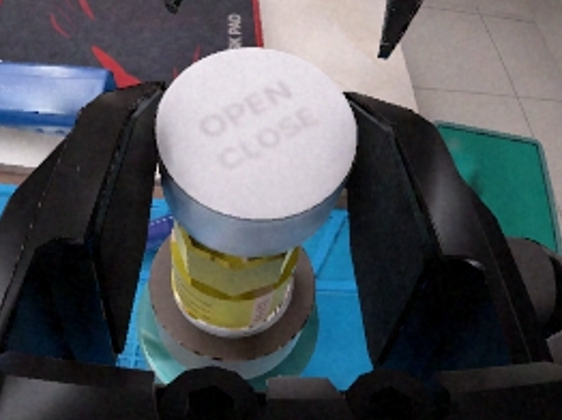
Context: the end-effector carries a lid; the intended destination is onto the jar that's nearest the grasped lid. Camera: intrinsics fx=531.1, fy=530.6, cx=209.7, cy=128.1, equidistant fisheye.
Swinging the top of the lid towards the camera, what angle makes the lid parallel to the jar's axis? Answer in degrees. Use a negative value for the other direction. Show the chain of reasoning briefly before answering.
If it were straight, the lid would be seen about 36° from end-on
It's seen about 28° from end-on
Its top leans 36 - 28 = 8° towards the camera, so its leading end points away from the camera
Final answer: -8
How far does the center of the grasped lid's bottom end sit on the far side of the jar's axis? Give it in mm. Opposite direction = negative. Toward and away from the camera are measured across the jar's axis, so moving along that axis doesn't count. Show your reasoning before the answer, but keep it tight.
Leading end at (250, 172), jar at (238, 211)
Gap along the axis ≈ 21.7 mm
Pushed straight on, it lands at (243, 228)
Its miss has a component of 15.9 px towards the camera
Scale that way ≈ 3.74 px/mm
Offset = 15.9 / 3.74 = 4.3 mm
Final answer: -4.3
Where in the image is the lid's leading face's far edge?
(258, 99)
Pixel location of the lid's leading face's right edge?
(338, 182)
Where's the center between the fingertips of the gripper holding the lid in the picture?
(253, 96)
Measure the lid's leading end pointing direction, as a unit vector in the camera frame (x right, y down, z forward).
[0.00, 0.53, 0.85]
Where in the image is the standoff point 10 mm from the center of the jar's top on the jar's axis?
(241, 187)
